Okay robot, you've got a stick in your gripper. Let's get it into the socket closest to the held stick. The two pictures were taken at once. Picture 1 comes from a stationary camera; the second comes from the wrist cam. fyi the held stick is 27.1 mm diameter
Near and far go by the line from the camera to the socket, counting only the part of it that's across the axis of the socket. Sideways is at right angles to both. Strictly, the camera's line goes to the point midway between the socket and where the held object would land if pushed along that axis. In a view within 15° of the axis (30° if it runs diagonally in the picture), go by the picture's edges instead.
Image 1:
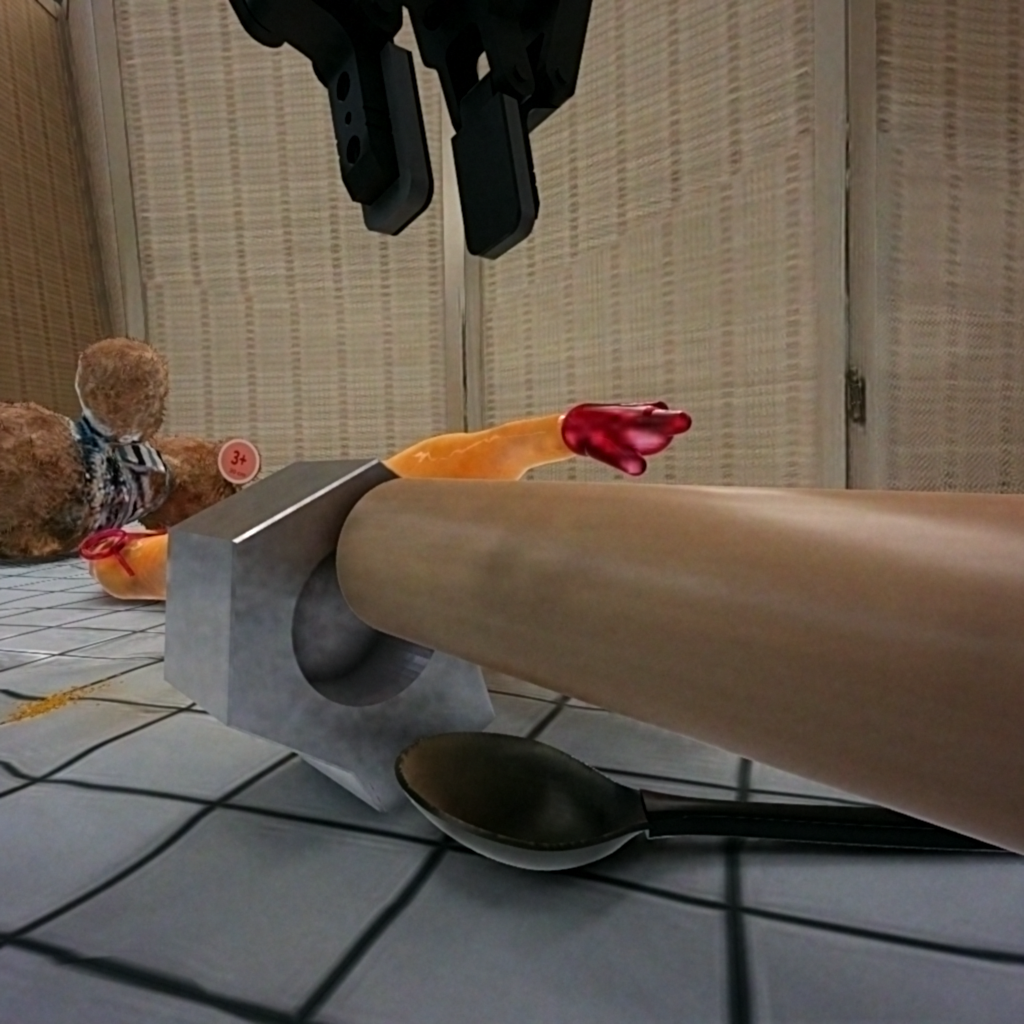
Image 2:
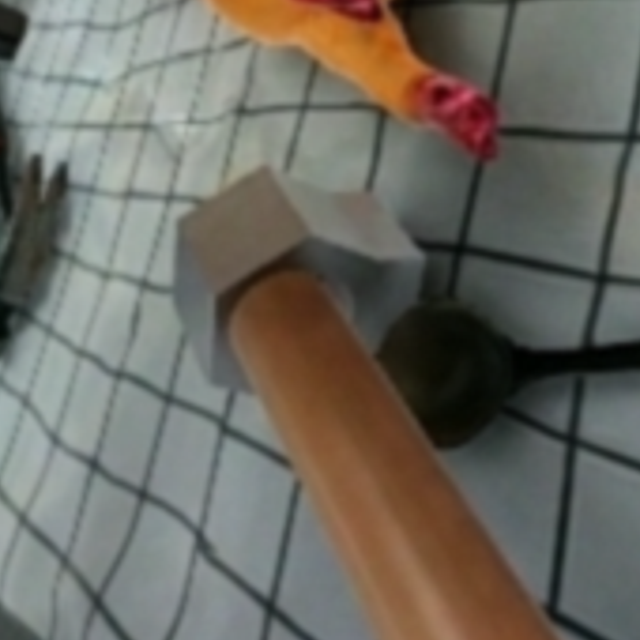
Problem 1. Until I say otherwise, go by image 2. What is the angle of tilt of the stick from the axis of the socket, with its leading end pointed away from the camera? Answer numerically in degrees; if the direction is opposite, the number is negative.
-1
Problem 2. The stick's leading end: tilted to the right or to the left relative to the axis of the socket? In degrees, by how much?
0°
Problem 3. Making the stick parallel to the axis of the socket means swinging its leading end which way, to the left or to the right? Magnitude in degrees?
0°
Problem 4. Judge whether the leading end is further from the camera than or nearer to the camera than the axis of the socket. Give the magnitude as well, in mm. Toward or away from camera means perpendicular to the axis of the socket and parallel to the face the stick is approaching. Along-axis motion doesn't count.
11.6 mm nearer
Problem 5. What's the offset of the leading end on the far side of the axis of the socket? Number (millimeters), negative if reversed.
-11.6
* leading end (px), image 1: (404, 554)
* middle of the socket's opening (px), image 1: (373, 620)
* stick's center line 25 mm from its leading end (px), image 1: (497, 571)
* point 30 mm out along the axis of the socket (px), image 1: (481, 651)
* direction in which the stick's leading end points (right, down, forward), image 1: [-0.66, -0.05, 0.75]
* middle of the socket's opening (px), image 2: (301, 324)
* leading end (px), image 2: (278, 314)
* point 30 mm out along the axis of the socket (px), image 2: (350, 407)
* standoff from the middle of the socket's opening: 4.3 mm
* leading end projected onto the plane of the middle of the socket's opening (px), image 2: (272, 303)
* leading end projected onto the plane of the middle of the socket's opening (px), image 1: (390, 552)
